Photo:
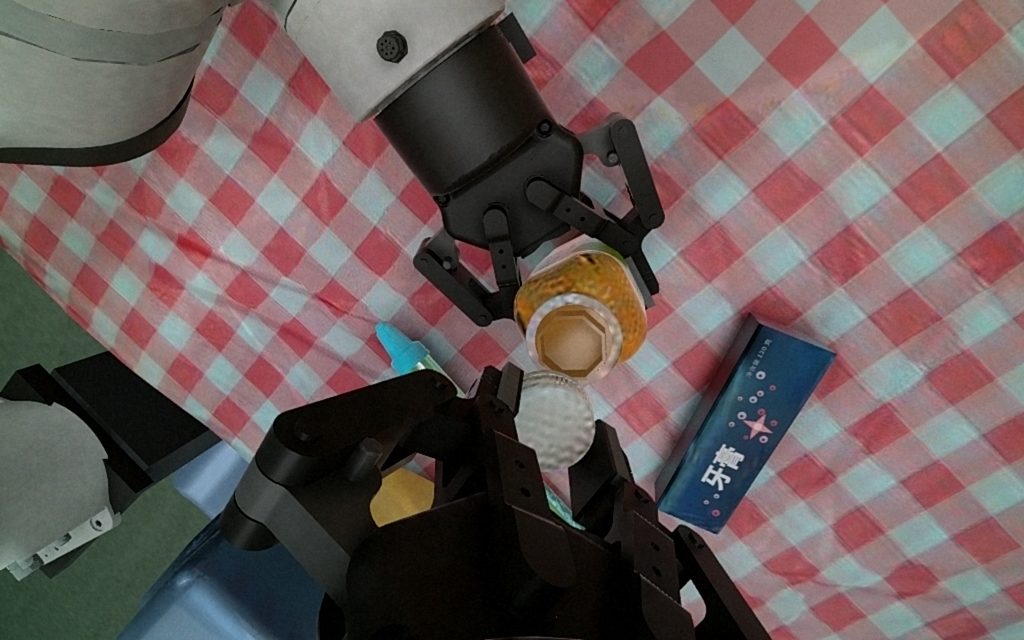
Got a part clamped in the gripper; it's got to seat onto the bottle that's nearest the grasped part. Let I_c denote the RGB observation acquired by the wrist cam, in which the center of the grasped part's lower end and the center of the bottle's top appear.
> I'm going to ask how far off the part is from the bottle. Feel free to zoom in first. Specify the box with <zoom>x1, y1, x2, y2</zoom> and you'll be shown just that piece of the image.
<zoom>400, 290, 640, 530</zoom>
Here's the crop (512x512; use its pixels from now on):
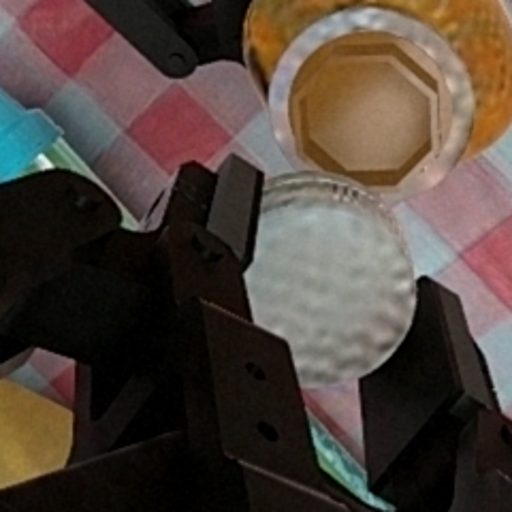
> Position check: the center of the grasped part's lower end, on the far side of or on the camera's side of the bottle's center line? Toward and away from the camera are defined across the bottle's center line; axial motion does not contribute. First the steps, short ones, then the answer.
Leading end at (310,262), bottle at (365,126)
Gap along the axis ≈ 23.6 mm
Pushed straight on, it lands at (325,211)
Its miss has a component of 92.6 px away from the camera
Scale that way ≈ 4.71 px/mm
Offset = 92.6 / 4.71 = 19.7 mm
So: Far side
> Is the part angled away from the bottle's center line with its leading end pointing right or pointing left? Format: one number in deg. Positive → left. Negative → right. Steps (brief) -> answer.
Leading end at (310,262)
10 mm back along its center line: (311,289)
If it were straight, that would be at (302,288)
The difference has a component of 8.1 px right
At about 5.9 px/mm, that's 8.1 / 5.9 = 1.4 mm
Its tail end leans asin(1.4 / 10) = 8° that way, so its leading end points left
So: +8
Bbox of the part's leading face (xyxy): [211, 170, 409, 350]
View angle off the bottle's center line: 19°
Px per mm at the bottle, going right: 5.2
